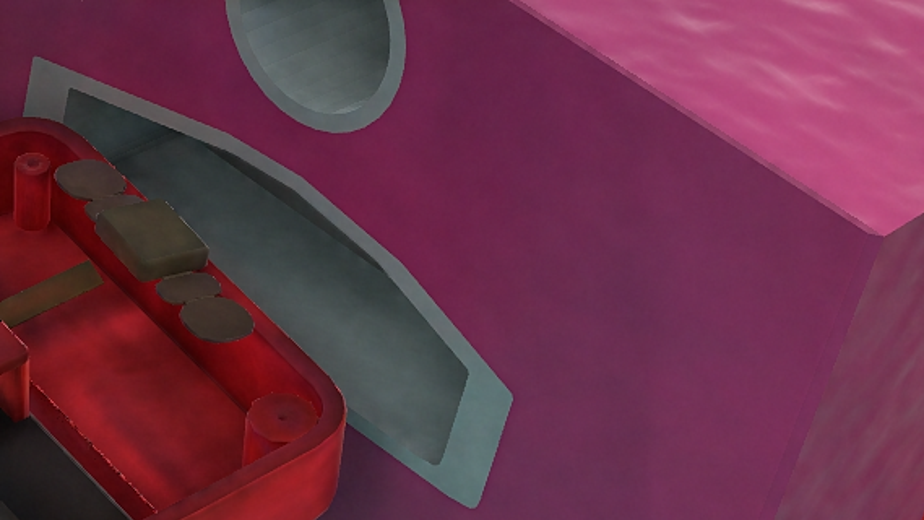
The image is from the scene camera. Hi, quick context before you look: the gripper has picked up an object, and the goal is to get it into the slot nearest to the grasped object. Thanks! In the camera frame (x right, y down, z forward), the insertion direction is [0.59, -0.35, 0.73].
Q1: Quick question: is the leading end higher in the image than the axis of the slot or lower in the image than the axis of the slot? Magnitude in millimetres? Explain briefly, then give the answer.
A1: Leading end at (202, 280), slot at (256, 252)
Gap along the axis ≈ 8.8 mm
Pushed straight in, it lands at (254, 255)
Its miss has a component of 1.4 px down in the image
Scale that way ≈ 8.71 px/mm
Offset = 1.4 / 8.71 = 0.2 mm
Answer: Lower, 0.2 mm

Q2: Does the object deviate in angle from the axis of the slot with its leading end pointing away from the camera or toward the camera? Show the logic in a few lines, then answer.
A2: Leading end at (202, 280)
20 mm back along its center line: (53, 349)
If it were straight, that would be at (75, 341)
The difference has a component of 27.8 px away from the camera
At about 5.74 px/mm, that's 27.8 / 5.74 = 4.8 mm
Its rear end leans asin(4.8 / 20) = 14° that way, so its leading end points toward the camera
Answer: Toward
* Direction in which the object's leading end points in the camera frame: [0.74, -0.39, 0.55]
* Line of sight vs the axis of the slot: 48°
